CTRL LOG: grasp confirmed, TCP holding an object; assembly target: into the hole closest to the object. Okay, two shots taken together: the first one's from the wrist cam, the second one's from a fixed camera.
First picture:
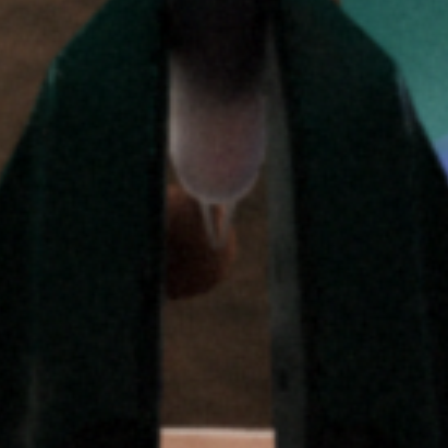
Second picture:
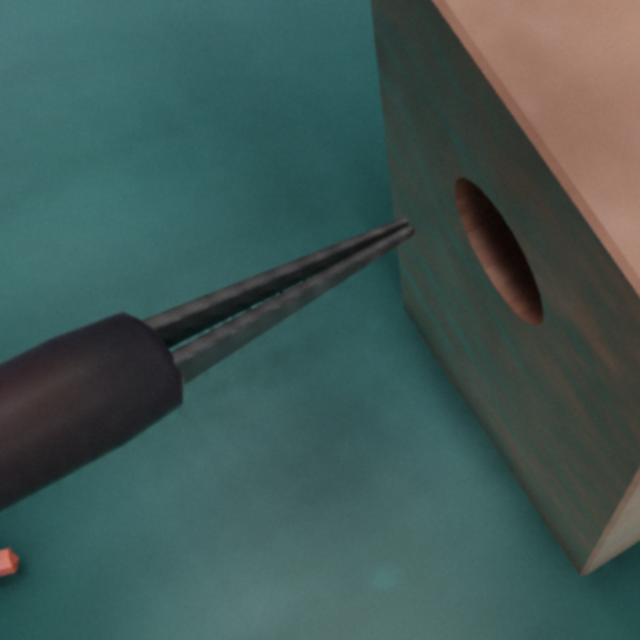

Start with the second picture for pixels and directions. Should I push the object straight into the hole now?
No. Tilt the object's back end 9 degrees away from the viewer, pivoting on its leading end. Move the object 5 mm toward the bottom of the picture. Then guide it straight in.
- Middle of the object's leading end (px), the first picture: (217, 244)
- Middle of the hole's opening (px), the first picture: (172, 241)
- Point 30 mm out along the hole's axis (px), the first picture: (190, 98)
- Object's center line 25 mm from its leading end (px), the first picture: (217, 158)
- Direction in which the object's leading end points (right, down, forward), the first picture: [0.06, 0.32, 0.95]
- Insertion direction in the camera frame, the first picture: [-0.02, 0.45, 0.89]
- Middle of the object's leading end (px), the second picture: (410, 225)
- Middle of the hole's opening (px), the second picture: (498, 253)
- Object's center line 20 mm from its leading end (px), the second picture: (189, 340)
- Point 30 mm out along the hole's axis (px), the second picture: (171, 426)
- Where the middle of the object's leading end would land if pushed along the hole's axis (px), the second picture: (470, 194)
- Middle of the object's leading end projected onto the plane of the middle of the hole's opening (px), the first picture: (213, 269)
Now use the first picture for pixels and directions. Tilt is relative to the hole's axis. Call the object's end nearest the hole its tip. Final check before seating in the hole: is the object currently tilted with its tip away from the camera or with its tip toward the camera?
It is tilted with its tip 9° away from the camera.
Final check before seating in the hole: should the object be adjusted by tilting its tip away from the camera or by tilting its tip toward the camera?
It should be adjusted by tilting its tip 9° toward the camera.
